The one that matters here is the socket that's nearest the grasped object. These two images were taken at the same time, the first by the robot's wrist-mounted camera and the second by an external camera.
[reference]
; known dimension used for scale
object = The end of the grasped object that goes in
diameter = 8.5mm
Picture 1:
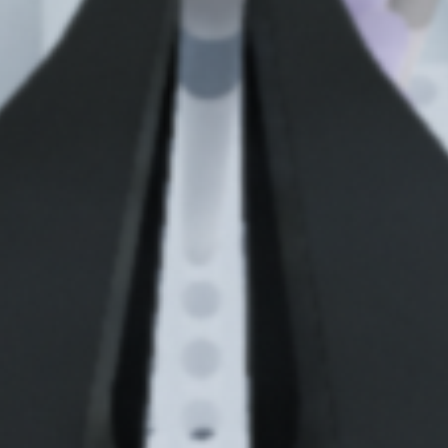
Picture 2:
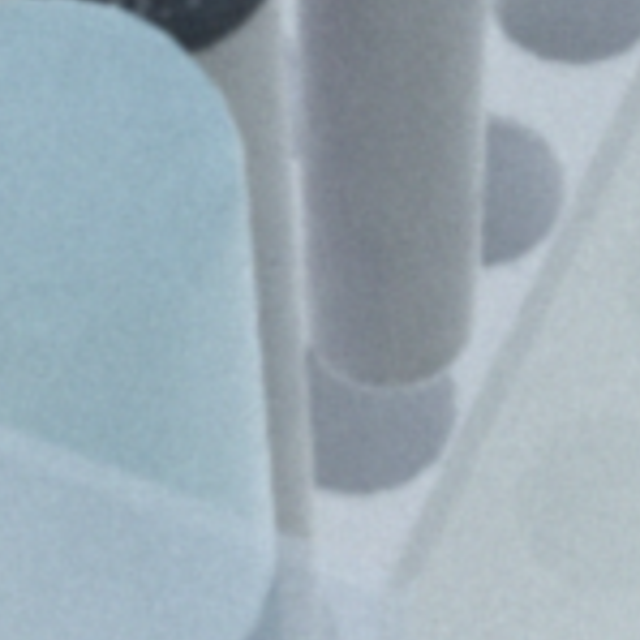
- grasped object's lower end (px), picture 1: [199, 249]
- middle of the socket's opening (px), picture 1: [201, 242]
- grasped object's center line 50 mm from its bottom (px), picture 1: [202, 181]
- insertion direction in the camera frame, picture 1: [-0.02, 0.35, 0.94]
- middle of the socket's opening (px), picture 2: [360, 406]
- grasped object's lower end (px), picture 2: [390, 330]
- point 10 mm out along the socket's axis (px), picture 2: [357, 307]
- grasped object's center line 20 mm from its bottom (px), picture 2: [391, 76]
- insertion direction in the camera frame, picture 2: [-0.12, 0.63, 0.77]
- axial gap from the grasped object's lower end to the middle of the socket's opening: 3.3 mm
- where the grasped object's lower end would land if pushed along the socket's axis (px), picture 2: [391, 362]
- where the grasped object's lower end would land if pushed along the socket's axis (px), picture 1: [199, 253]
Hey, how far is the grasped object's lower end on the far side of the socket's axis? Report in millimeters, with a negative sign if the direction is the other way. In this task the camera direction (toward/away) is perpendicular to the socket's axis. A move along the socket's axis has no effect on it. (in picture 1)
-2.8
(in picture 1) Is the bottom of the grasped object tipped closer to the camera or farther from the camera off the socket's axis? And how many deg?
farther, 6 deg
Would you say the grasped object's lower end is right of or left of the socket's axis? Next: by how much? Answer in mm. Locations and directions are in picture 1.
left, 0.5 mm
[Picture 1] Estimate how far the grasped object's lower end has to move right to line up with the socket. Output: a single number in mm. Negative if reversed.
0.5
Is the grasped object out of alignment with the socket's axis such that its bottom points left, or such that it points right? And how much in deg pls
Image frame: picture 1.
left, 1 deg
